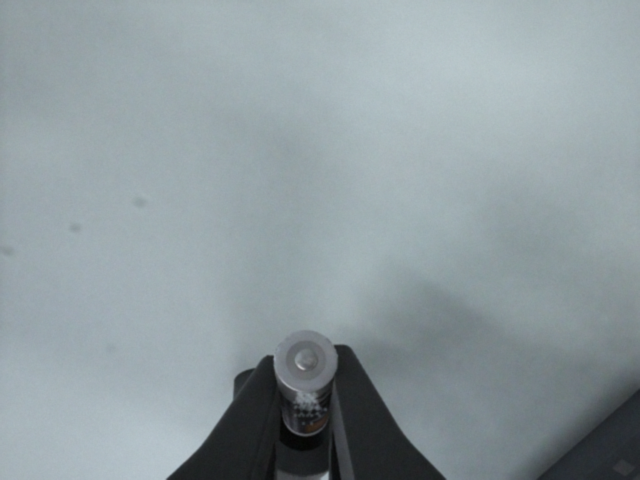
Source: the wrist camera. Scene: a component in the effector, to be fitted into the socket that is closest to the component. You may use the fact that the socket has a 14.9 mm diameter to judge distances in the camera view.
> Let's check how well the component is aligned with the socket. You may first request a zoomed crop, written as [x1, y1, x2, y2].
[250, 300, 430, 480]
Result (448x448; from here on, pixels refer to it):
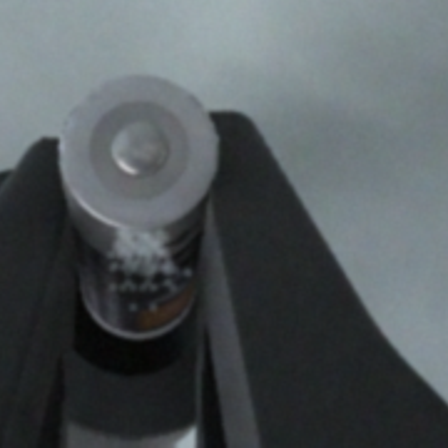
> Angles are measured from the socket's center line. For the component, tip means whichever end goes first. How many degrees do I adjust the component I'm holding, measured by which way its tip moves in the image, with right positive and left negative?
-11°
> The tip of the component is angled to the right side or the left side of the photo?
It is angled to the right side.
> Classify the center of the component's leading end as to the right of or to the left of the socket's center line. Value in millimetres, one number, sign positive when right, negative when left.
0.3
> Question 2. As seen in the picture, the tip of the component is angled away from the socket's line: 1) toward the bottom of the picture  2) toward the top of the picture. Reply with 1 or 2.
2
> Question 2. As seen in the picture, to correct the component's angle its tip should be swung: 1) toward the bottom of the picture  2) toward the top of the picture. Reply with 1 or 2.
1
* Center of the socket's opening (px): (129, 290)
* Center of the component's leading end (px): (138, 281)
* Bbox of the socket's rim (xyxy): [48, 210, 209, 375]
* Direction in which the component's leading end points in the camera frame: [-0.02, 0.45, 0.89]
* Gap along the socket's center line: 2.7 mm
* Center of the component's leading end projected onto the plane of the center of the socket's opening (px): (133, 289)
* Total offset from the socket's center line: 0.3 mm
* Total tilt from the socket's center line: 12 deg
